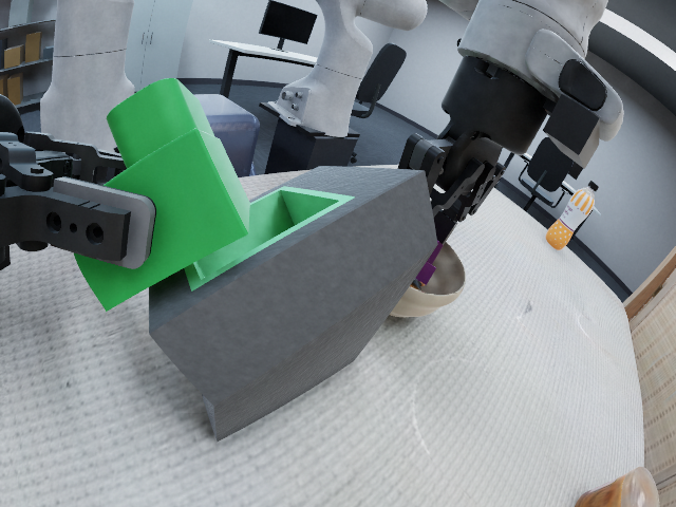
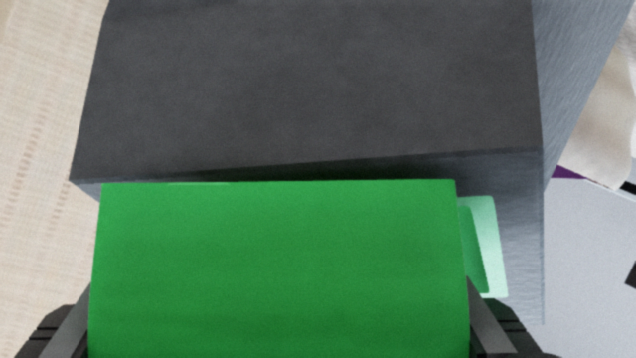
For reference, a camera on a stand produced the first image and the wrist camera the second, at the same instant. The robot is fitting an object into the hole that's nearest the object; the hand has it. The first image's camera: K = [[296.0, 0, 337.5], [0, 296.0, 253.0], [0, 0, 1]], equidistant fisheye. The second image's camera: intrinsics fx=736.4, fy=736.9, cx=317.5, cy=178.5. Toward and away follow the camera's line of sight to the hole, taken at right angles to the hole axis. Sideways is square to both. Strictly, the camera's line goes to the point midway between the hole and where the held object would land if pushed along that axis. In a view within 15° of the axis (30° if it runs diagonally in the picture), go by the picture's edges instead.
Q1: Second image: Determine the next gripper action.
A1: Tilt the object's rear end 4° to the left and 3° further from the camera, pivoting on its leading end. Twist it 17° anticlockwise, as seen from its rear end. Move the object 16 mm to the right and 28 mm further from the camera. Then slide it straight in.
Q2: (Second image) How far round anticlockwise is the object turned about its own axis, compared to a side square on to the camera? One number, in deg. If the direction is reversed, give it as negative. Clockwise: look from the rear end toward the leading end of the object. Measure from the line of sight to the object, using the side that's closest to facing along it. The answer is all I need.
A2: 1
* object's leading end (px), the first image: [185, 247]
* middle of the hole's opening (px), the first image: [249, 223]
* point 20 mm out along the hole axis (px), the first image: [232, 185]
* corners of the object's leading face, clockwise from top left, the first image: [151, 255], [250, 202], [248, 234], [105, 312]
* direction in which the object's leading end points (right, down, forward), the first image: [0.36, 0.84, 0.41]
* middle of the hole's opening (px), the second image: [351, 261]
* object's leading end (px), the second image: [281, 246]
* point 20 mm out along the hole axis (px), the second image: [348, 340]
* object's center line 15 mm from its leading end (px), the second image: [281, 315]
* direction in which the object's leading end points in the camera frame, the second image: [-0.03, -0.89, 0.45]
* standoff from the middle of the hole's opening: 7 mm
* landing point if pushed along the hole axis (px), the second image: [283, 216]
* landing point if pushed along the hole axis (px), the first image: [193, 261]
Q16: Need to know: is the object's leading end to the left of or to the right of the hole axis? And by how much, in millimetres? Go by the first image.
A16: left, 31 mm
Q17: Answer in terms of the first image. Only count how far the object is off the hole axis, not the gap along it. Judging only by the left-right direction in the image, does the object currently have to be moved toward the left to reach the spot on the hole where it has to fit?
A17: No
